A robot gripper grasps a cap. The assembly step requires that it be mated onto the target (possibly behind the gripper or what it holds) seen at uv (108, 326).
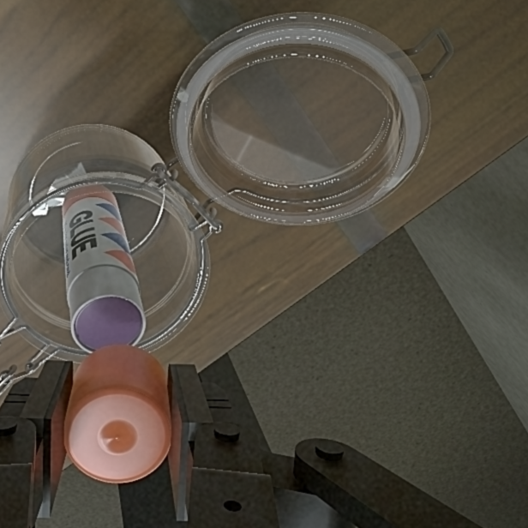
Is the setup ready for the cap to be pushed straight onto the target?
Not yet. Tilt the cap's back end 6° right and 15° farther from the camera, pivoting on its leading end. Then guide it straight on.

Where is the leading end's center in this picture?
[120, 388]

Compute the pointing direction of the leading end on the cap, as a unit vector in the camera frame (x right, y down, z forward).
[-0.02, -0.23, 0.97]

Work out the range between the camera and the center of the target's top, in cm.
19.0 cm

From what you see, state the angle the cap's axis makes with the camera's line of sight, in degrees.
28°

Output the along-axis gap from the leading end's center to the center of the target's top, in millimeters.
30.5 mm

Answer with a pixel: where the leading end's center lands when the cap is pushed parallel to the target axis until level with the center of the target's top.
[110, 325]

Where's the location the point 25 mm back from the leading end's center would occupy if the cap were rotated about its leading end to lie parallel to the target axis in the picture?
[131, 457]
